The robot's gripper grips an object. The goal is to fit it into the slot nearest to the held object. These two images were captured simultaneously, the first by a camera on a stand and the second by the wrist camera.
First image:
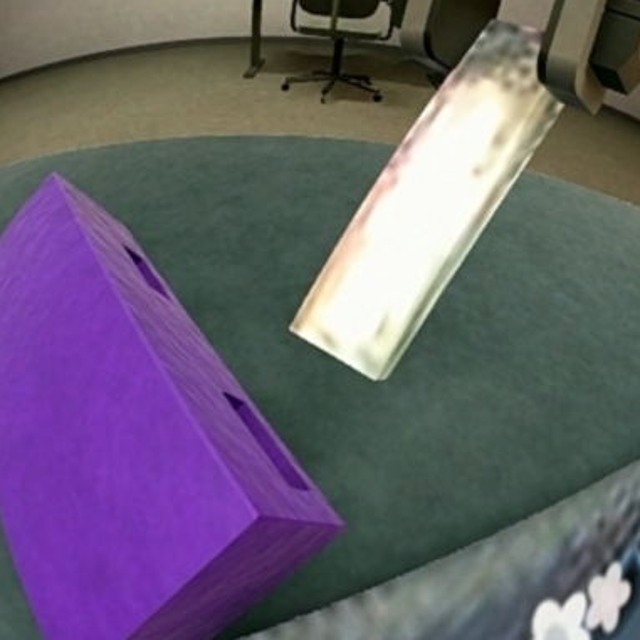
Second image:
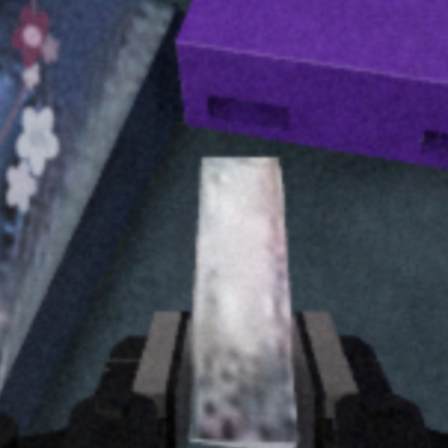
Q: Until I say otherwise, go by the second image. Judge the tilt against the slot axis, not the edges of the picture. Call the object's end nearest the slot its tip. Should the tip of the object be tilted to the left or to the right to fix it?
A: The tip should be tilted to the right.
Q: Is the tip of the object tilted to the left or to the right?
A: The tip is tilted to the left.
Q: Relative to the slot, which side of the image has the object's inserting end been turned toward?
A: Left
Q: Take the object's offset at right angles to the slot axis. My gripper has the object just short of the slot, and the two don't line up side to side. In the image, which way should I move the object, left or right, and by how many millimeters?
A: Left, 2.4 mm
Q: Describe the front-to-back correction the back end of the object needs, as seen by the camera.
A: Leaning away from the camera
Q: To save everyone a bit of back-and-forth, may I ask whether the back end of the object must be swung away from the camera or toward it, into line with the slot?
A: Away
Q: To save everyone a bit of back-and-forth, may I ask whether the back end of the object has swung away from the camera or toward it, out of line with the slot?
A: Toward
